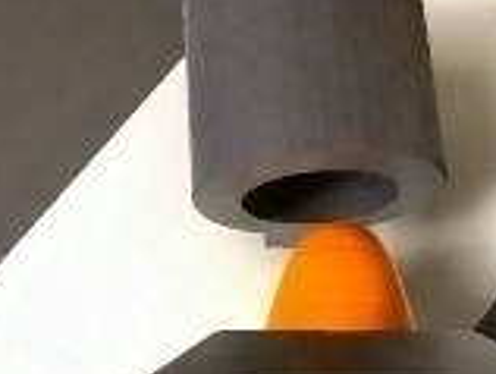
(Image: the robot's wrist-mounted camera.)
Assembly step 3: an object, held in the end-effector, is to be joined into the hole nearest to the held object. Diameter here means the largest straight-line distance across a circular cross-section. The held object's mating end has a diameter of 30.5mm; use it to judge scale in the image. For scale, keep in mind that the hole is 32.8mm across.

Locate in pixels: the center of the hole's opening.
(321, 200)

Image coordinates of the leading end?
(341, 223)

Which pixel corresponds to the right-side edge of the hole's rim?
(401, 192)

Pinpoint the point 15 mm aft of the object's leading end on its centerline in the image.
(340, 295)

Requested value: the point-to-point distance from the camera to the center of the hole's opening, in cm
12.9 cm

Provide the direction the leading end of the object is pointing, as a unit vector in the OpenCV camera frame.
[0.01, -0.98, 0.22]

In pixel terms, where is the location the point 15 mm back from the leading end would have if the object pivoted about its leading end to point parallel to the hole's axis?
(348, 295)

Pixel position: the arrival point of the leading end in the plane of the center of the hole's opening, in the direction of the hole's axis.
(338, 201)
